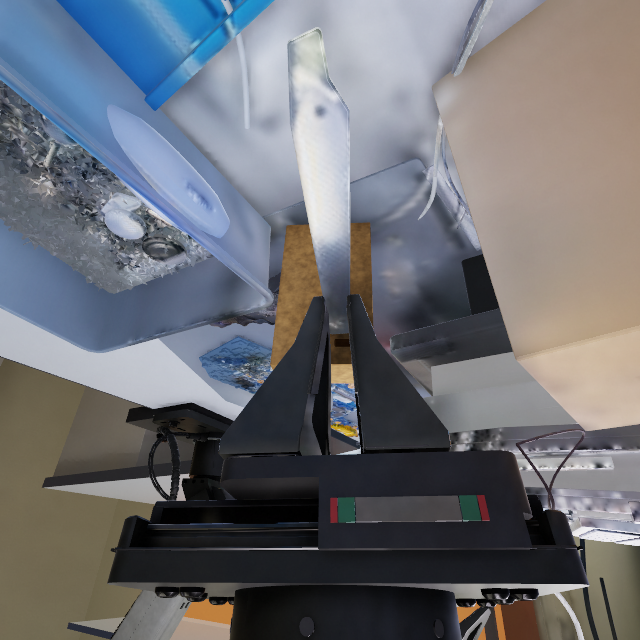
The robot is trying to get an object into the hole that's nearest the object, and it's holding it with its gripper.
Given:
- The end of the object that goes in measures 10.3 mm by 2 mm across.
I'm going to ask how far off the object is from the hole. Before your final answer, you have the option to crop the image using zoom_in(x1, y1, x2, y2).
zoom_in(290, 270, 400, 380)
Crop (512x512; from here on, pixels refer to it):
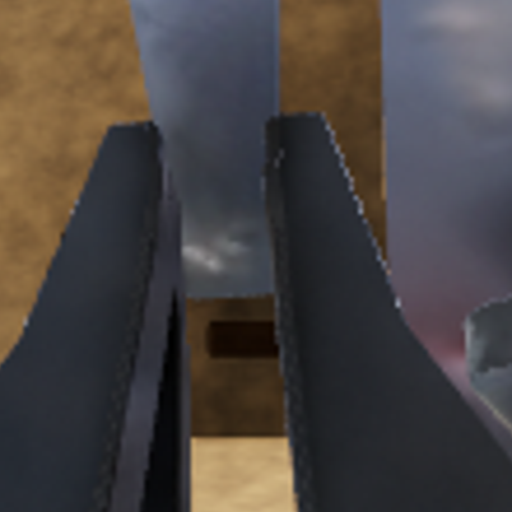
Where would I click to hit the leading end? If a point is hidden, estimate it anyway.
[233, 291]
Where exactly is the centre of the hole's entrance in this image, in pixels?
[266, 338]
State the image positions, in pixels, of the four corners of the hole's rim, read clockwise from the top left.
[206, 320], [326, 320], [326, 357], [205, 357]
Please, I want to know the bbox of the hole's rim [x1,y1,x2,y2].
[205, 320, 326, 357]
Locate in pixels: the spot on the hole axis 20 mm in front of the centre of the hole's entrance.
[259, 240]
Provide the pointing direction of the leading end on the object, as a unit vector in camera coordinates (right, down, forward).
[0.09, 0.60, 0.79]
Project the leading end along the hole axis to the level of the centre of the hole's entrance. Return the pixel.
[239, 356]
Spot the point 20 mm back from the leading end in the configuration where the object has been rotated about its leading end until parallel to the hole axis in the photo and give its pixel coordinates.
[222, 181]
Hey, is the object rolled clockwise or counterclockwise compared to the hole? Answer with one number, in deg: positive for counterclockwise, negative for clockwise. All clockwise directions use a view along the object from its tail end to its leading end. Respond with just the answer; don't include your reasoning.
+4
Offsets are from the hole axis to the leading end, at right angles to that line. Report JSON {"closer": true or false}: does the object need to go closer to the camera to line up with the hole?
{"closer": false}
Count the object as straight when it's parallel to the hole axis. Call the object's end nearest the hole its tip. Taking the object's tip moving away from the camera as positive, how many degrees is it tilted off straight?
-6°
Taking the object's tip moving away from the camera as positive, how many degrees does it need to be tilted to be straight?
6°
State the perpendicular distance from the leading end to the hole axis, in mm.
3.4 mm
